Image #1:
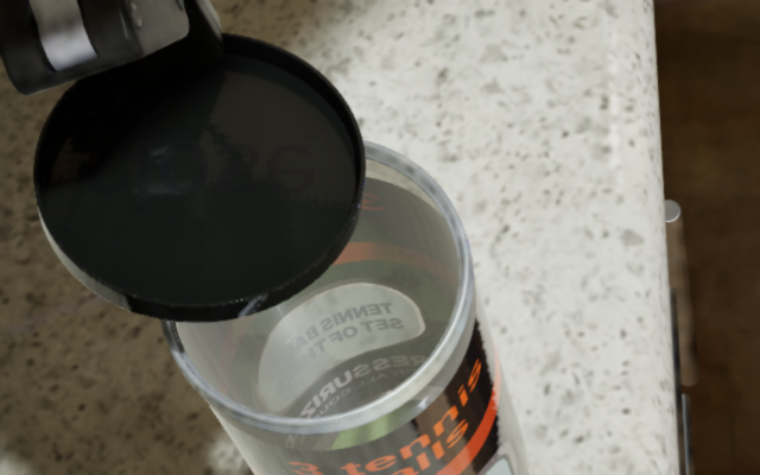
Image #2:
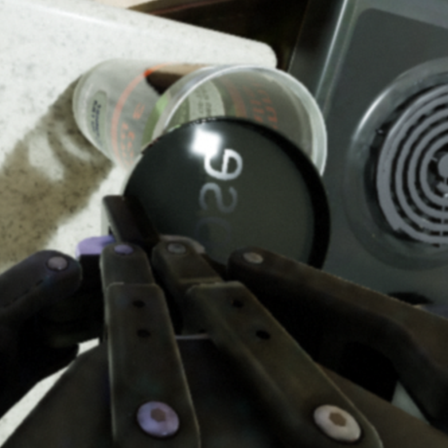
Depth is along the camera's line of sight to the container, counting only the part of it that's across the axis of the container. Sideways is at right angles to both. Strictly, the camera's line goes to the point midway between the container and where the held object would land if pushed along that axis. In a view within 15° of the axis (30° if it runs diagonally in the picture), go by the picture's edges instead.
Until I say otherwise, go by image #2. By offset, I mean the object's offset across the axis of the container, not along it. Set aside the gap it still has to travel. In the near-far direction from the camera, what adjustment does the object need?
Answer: Move it farther from the camera.

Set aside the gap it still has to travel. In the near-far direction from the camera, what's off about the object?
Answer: It's too near the camera.

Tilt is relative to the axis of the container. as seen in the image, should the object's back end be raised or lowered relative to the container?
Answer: it should be lowered.

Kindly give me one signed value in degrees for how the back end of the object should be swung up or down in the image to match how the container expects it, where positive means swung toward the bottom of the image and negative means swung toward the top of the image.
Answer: +8°

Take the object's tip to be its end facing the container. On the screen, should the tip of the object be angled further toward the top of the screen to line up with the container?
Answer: Yes

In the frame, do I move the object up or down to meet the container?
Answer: up

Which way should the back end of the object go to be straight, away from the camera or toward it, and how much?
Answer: Away from the camera, 10 degrees.
